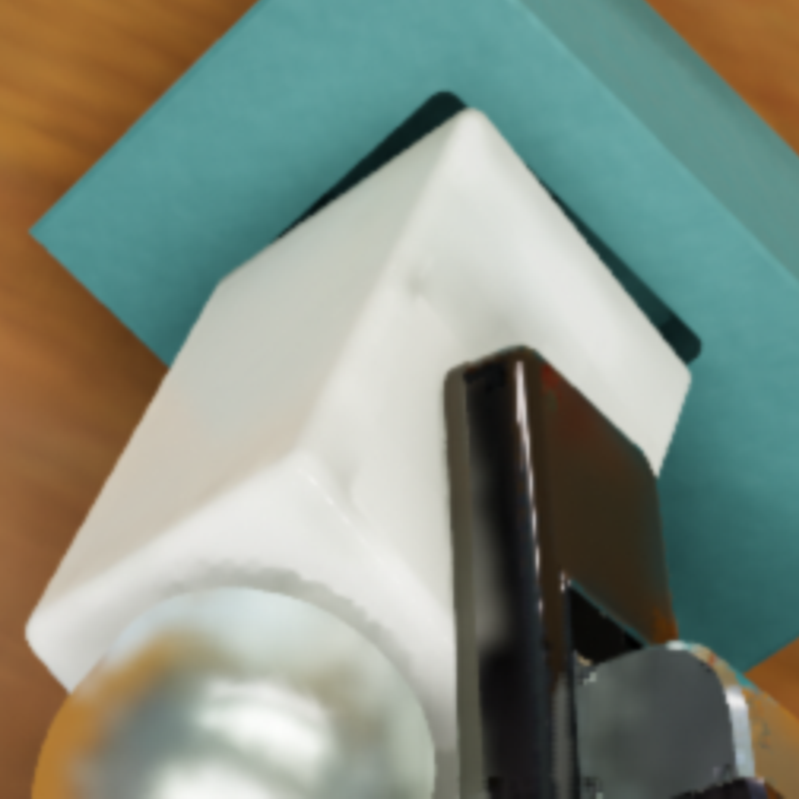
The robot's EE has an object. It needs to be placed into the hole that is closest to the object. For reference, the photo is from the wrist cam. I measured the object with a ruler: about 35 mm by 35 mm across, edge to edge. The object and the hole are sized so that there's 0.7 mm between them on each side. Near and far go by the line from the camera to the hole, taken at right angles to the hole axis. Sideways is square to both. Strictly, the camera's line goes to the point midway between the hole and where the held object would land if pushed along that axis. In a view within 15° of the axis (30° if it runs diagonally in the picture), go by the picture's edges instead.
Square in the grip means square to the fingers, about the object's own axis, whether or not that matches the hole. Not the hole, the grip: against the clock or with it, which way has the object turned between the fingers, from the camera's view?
against
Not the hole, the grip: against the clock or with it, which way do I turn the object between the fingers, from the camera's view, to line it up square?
with
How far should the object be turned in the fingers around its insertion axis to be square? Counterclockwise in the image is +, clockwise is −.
-7.9°
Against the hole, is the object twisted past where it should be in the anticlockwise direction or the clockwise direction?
clockwise
